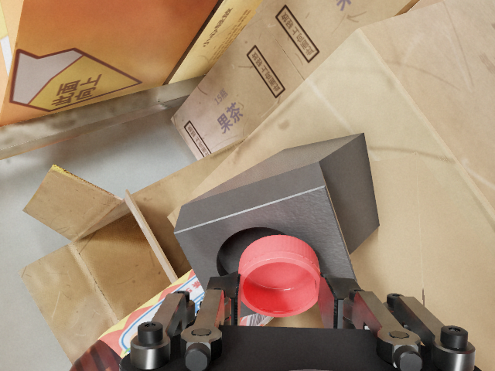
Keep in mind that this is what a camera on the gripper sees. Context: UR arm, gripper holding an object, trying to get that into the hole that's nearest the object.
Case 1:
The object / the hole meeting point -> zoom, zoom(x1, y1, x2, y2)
zoom(150, 160, 360, 370)
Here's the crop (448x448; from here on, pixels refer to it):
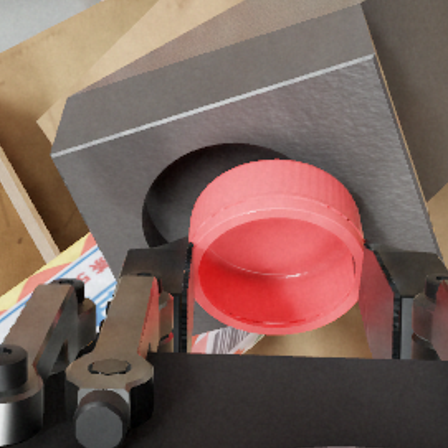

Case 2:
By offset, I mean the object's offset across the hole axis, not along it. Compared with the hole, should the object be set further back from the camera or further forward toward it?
Further back

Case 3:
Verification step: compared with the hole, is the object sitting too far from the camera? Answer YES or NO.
NO

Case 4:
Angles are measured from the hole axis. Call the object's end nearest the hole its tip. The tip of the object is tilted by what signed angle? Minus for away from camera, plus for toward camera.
+7°

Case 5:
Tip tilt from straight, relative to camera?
7° toward the camera.
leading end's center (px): (274, 218)
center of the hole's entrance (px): (234, 221)
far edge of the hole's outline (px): (237, 293)
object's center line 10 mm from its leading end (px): (275, 249)
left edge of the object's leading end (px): (192, 220)
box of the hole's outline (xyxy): [141, 143, 326, 293]
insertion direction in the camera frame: [0.02, -0.45, 0.89]
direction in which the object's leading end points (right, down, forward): [0.02, -0.56, 0.83]
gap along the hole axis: 3.7 mm
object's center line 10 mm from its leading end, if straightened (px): (276, 245)
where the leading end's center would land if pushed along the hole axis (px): (273, 209)
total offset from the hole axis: 10.0 mm
